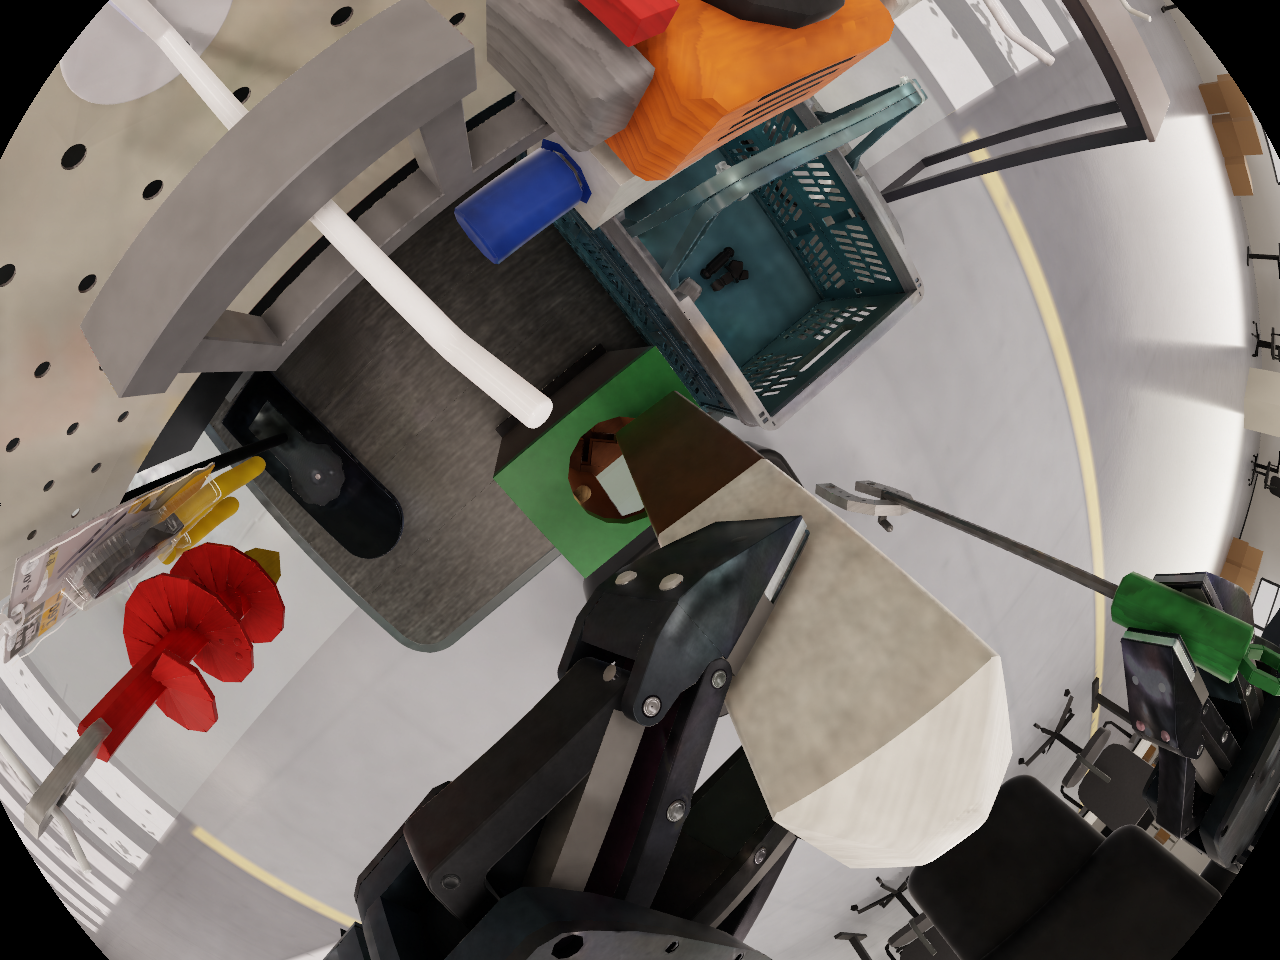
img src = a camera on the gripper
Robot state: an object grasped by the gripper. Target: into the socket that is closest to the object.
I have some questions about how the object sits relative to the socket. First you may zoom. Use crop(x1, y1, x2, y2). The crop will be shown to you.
crop(510, 290, 850, 630)
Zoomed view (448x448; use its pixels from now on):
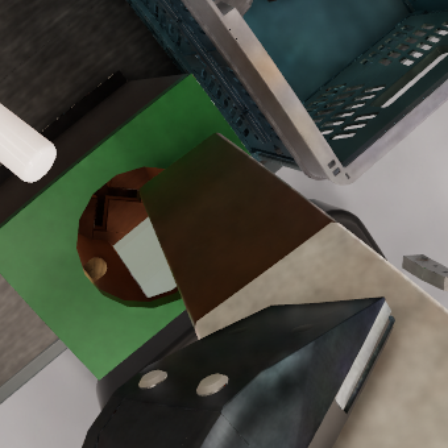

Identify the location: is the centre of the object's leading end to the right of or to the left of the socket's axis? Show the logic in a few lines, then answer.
Leading end at x=202, y=195, socket at x=148, y=239
Gap along the axis ≈ 12.0 mm
Pushed straight in, it lands at x=195, y=191
Its miss has a component of 46.8 px to the right
Scale that way ≈ 2.11 px/mm
Offset = 46.8 / 2.11 = 22.2 mm
Final answer: Right

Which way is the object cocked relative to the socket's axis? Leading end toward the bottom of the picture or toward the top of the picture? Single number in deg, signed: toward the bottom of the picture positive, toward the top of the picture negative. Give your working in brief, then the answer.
Leading end at x=202, y=195
50 mm back along its center line: x=229, y=229
If it were straight, that would be at x=241, y=215
The difference has a component of 13.6 px toward the bottom of the picture
At about 2.64 px/mm, that's 13.6 / 2.64 = 5.2 mm
Its rear end leans asin(5.2 / 50) = 6° that way, so its leading end points toward the top of the picture
Final answer: -6

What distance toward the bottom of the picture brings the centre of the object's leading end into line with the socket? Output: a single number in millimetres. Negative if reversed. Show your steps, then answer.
Leading end at x=202, y=195, socket at x=148, y=239
Gap along the axis ≈ 12.0 mm
Pushed straight in, it lands at x=195, y=191
Its miss has a component of 46.1 px toward the top of the picture
Scale that way ≈ 2.14 px/mm
Offset = 46.1 / 2.14 = 21.5 mm
Final answer: 21.5

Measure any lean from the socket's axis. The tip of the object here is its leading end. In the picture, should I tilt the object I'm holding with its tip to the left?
Yes

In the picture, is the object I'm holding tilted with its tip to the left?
No

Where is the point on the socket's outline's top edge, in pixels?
x=148, y=166

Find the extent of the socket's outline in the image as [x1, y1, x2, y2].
[76, 166, 218, 308]
